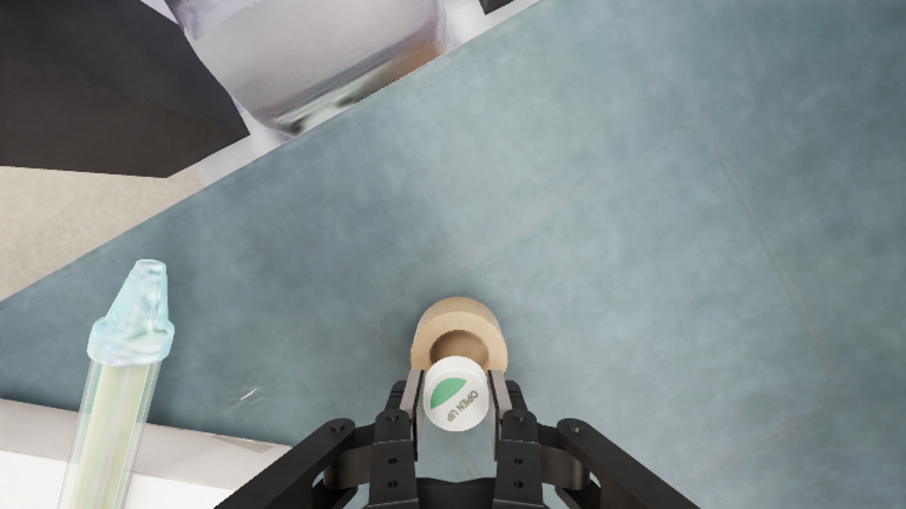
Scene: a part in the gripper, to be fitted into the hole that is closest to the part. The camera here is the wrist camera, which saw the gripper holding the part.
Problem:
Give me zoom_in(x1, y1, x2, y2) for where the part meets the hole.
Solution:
zoom_in(380, 300, 510, 430)
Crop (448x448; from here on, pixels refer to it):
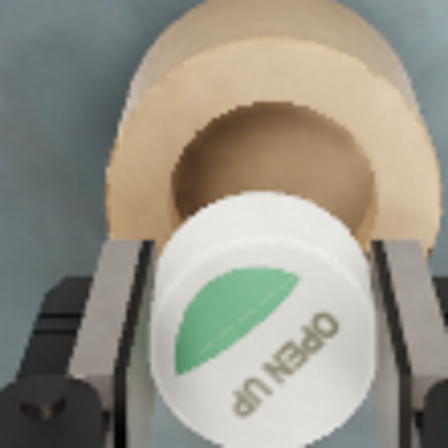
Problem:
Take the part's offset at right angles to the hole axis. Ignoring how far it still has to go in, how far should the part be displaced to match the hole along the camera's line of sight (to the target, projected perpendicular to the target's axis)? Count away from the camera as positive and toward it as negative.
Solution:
-6 mm
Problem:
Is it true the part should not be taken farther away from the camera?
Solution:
Yes
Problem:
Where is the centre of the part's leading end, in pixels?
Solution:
(262, 297)
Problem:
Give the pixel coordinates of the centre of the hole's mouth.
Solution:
(272, 202)
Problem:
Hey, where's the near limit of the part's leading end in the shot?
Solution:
(260, 191)
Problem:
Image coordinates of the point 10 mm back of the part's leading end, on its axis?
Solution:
(263, 333)
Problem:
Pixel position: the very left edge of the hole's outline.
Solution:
(168, 204)
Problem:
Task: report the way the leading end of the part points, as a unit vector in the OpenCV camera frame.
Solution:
[-0.01, -0.14, 0.99]
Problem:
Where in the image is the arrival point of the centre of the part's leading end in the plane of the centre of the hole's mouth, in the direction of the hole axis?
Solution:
(262, 240)
